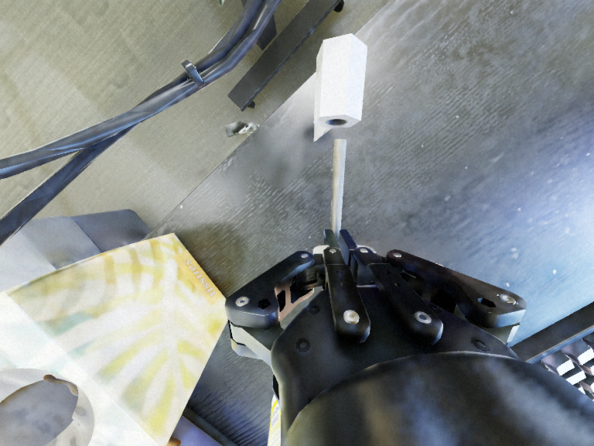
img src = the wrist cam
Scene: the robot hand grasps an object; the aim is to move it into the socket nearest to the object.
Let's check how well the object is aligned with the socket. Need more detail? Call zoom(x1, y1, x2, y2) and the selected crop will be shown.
zoom(290, 110, 390, 210)
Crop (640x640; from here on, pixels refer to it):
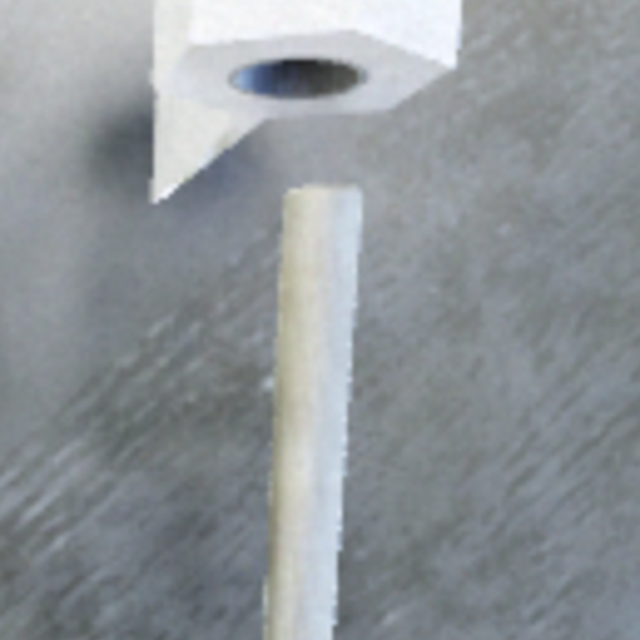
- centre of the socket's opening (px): (297, 79)
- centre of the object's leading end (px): (323, 188)
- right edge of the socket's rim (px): (359, 77)
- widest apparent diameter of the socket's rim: 123 px
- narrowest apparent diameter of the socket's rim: 37 px
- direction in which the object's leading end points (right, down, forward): [-0.01, -0.94, -0.35]
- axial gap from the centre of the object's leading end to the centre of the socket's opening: 10 mm
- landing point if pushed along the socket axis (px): (329, 91)
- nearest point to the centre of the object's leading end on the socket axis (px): (290, 179)
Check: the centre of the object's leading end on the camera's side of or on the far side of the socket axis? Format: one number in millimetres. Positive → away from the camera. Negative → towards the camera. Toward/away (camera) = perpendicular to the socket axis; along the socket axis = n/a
+5
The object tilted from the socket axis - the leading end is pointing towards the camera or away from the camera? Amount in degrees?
9° towards
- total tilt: 10°
